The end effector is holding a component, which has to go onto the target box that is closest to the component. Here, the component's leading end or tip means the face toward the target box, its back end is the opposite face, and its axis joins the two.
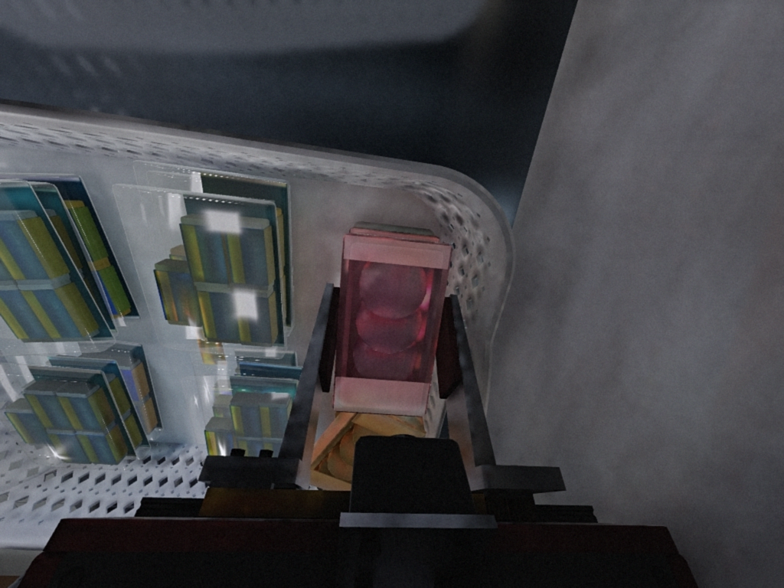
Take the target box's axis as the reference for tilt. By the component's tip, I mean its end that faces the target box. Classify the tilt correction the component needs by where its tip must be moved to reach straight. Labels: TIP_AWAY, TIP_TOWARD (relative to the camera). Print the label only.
TIP_TOWARD
